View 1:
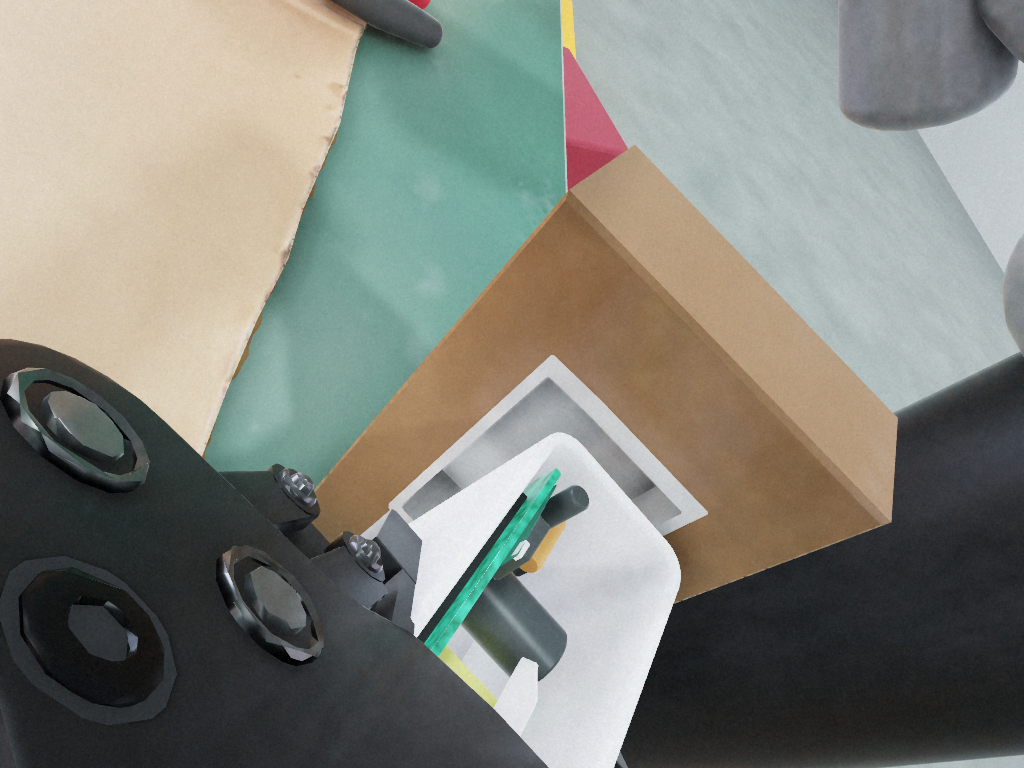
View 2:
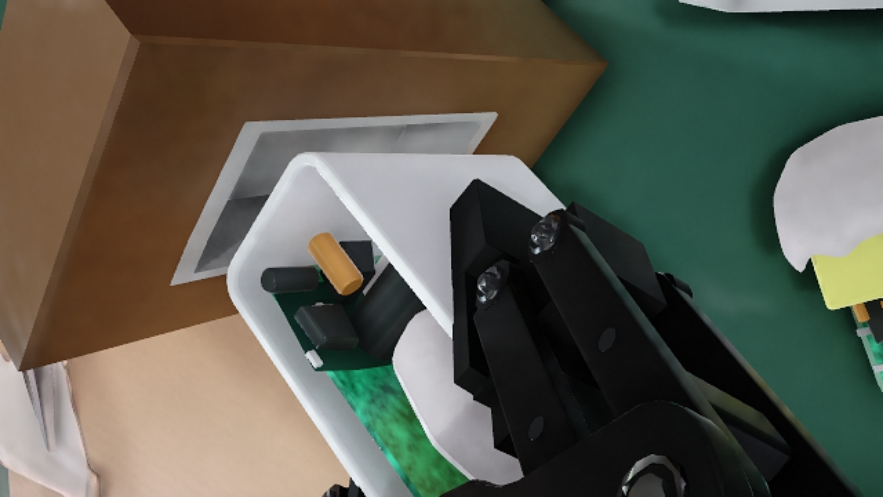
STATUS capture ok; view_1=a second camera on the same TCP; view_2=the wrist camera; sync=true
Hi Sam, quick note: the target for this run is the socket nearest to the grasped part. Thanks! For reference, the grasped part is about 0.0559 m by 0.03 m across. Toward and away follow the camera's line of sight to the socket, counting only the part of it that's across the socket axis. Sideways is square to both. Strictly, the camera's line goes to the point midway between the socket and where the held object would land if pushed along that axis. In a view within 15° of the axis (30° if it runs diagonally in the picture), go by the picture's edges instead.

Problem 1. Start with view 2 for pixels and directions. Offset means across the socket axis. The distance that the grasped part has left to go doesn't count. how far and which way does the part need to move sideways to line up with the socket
2 mm left
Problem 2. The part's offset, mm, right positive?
2 mm
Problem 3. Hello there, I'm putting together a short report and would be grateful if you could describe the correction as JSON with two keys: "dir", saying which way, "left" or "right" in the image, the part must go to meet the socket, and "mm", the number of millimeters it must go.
{"dir": "left", "mm": 2}
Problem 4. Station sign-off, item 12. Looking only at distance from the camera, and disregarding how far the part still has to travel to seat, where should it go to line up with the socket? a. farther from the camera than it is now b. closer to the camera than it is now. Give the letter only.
a
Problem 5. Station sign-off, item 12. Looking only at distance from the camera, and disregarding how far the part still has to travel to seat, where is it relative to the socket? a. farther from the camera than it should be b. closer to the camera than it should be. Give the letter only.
b
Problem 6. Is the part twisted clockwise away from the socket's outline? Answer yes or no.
Yes
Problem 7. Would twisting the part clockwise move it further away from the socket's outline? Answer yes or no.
Yes
